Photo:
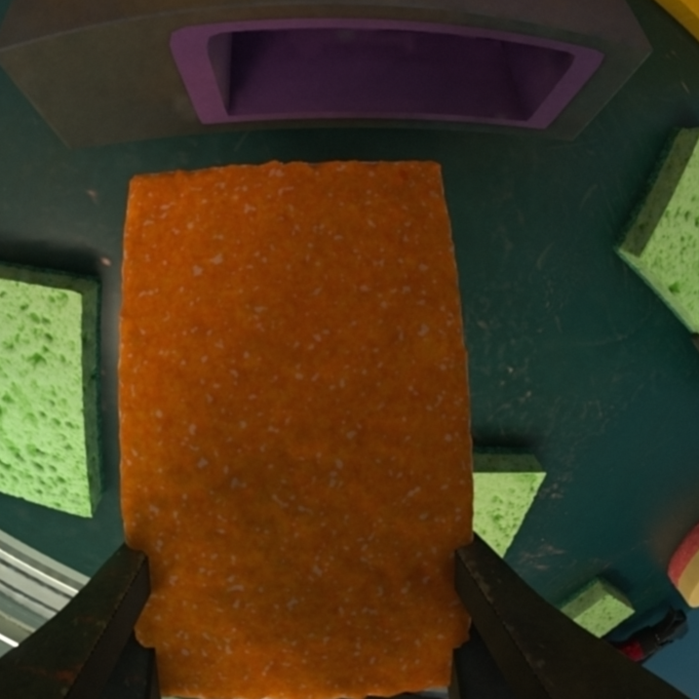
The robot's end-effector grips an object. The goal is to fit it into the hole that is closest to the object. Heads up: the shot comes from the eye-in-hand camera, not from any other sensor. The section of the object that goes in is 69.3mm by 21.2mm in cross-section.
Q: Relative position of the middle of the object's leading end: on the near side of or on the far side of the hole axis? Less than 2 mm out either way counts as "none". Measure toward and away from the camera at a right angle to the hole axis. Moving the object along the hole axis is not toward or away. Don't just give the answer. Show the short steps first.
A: Leading end at (284, 181), hole at (396, 75)
Gap along the axis ≈ 13.7 mm
Pushed straight in, it lands at (282, 132)
Its miss has a component of 48.3 px to the far side
Scale that way ≈ 2.61 px/mm
Offset = 48.3 / 2.61 = 18.5 mm
Answer: far side
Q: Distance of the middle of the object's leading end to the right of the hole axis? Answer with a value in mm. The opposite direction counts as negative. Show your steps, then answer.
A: Leading end at (284, 181), hole at (396, 75)
Gap along the axis ≈ 13.7 mm
Pushed straight in, it lands at (282, 132)
Its miss has a component of 119.0 px left
Scale that way ≈ 4.46 px/mm
Offset = 119.0 / 4.46 = 26.7 mm
Answer: -26.7
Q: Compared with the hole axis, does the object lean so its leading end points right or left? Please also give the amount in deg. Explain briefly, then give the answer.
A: Leading end at (284, 181)
50 mm back along its center line: (293, 402)
If it were straight, that would be at (291, 402)
The difference has a component of 2.1 px right
At about 4.83 px/mm, that's 2.1 / 4.83 = 0.4 mm
Its rear end leans asin(0.4 / 50) = 0° that way
Answer: 0°
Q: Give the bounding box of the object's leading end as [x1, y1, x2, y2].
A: [128, 157, 439, 208]
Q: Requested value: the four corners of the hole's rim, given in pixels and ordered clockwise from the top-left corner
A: (203, 34), (579, 53), (529, 121), (224, 116)
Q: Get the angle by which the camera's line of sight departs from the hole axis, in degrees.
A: 50°
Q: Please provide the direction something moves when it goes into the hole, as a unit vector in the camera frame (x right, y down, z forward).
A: [-0.03, -0.98, 0.20]
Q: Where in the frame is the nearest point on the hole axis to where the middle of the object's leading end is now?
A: (406, 128)
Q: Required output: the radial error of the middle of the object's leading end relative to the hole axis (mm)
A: 32.5 mm
